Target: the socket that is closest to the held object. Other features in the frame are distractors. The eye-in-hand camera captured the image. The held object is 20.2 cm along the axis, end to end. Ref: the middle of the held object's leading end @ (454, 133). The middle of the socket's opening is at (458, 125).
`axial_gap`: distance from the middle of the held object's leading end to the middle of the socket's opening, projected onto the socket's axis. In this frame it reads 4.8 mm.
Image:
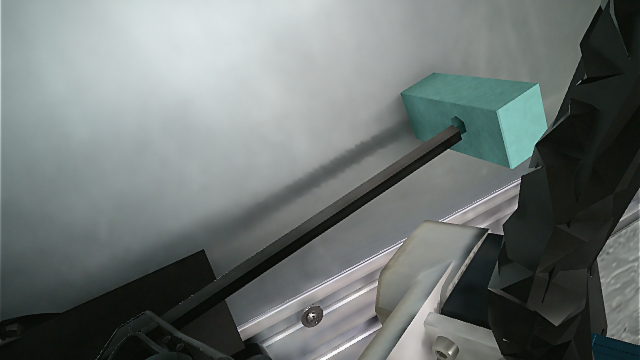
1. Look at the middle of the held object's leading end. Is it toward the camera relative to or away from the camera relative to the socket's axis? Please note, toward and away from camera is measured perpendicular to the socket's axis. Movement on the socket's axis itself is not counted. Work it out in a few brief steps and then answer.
Leading end at (454, 133), socket at (458, 125)
Gap along the axis ≈ 4.8 mm
Pushed straight in, it lands at (463, 128)
Its miss has a component of 2.1 px toward the camera
Scale that way ≈ 1.23 px/mm
Offset = 2.1 / 1.23 = 1.7 mm
Final answer: toward
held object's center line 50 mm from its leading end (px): (364, 193)
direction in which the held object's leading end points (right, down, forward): [0.82, -0.52, 0.25]
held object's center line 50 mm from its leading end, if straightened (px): (364, 193)
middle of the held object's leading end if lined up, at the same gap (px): (450, 130)
